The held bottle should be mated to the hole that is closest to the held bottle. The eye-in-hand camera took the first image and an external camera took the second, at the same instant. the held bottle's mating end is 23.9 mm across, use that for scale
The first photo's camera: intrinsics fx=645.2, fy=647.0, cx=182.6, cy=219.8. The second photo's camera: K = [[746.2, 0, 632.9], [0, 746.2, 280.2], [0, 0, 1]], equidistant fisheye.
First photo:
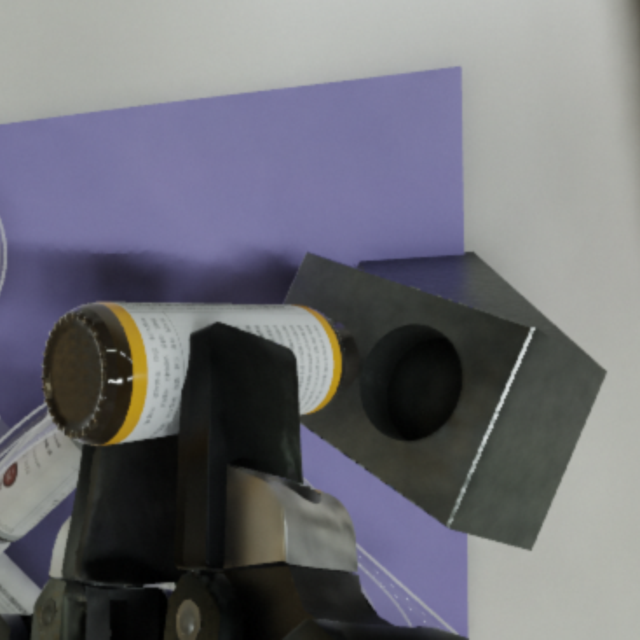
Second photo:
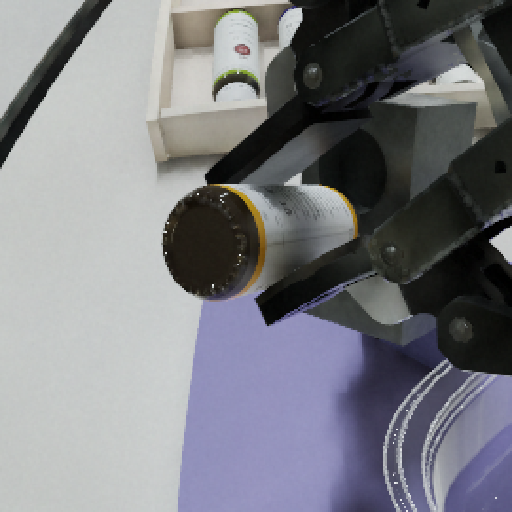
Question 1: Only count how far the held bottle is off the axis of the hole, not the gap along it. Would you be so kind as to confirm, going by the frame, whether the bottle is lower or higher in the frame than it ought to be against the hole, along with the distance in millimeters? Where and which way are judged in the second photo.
Lower, 15 mm
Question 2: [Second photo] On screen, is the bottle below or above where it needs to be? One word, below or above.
below
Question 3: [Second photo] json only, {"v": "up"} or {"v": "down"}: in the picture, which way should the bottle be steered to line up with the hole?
{"v": "up"}
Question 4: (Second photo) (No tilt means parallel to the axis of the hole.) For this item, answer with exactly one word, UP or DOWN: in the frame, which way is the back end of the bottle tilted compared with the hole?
UP
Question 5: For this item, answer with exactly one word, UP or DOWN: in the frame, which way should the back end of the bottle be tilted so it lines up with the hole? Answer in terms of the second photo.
DOWN
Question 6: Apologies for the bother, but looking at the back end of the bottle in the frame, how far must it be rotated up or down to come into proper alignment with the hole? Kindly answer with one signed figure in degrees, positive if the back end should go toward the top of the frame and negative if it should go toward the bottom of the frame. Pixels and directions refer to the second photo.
-5°
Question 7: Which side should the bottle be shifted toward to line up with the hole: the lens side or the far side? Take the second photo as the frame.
the lens side
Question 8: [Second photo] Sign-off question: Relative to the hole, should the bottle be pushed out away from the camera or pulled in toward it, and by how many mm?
In toward the camera, 2 mm
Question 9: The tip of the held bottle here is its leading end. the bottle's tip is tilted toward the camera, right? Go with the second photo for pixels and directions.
no
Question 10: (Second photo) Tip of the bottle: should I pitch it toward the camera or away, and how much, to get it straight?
Toward, 18°
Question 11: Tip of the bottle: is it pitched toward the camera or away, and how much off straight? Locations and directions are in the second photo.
Away, 18°
